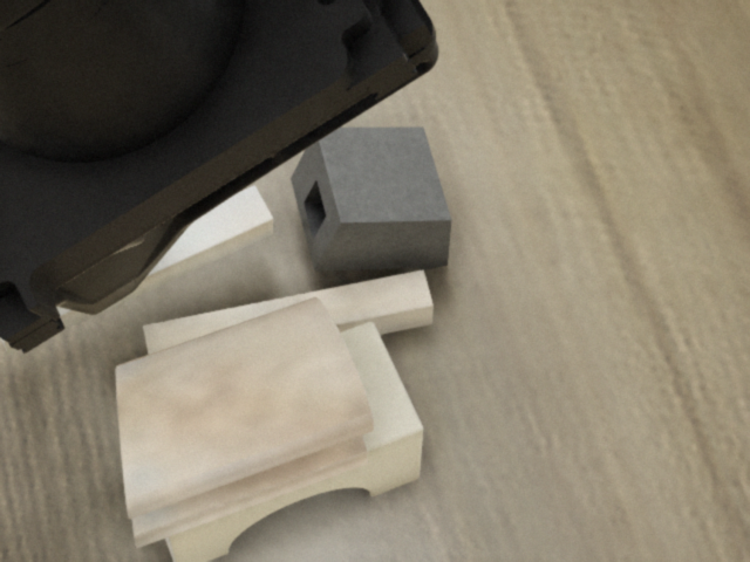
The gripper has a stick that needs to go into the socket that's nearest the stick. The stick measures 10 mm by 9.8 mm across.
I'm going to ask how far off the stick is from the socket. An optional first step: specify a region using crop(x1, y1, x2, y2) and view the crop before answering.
crop(120, 50, 380, 310)
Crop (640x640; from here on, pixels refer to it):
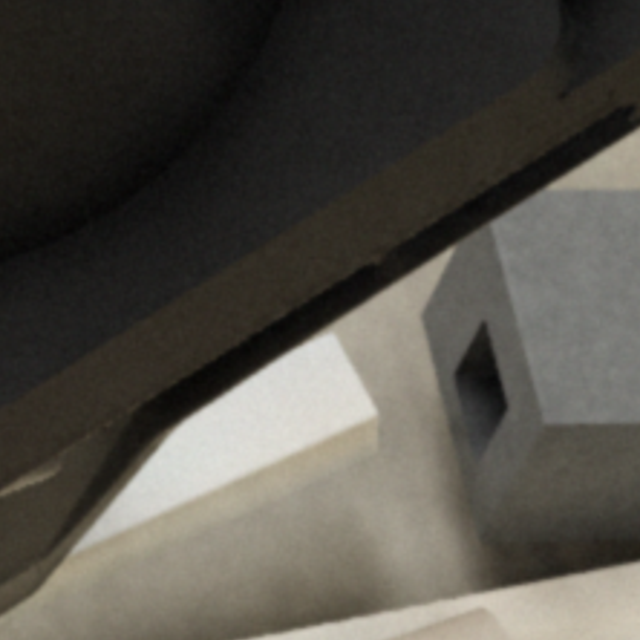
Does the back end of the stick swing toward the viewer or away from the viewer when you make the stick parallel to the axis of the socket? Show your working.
If it were straight, the stick would be seen about 70° from end-on
It's seen about 79° from end-on
Its back end leans 79 - 70 = 9° away from the viewer, so its leading end points toward the viewer
So: Toward
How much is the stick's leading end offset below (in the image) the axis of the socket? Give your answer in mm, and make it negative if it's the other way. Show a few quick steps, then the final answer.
Leading end at [356, 392], socket at [480, 391]
Gap along the axis ≈ 10.9 mm
Pushed straight in, it lands at [460, 390]
Its miss has a component of 2.2 px toward the top of the picture
Scale that way ≈ 10.17 px/mm
Offset = 2.2 / 10.17 = 0.2 mm
So: -0.2
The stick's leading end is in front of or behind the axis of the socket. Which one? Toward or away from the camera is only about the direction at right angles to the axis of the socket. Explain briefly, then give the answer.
Leading end at [356, 392], socket at [480, 391]
Gap along the axis ≈ 10.9 mm
Pushed straight in, it lands at [460, 390]
Its miss has a component of 20.4 px away from the viewer
Scale that way ≈ 3.7 px/mm
Offset = 20.4 / 3.7 = 5.5 mm
So: Behind
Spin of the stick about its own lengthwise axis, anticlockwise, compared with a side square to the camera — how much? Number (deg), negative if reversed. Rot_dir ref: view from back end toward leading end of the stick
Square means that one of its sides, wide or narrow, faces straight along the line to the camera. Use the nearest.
+22
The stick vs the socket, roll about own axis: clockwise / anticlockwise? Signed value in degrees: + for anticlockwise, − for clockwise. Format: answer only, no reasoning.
-5
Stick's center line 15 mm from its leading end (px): [218, 455]
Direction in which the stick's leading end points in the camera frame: [0.88, -0.42, 0.22]
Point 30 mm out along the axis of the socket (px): [187, 397]
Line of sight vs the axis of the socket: 69°
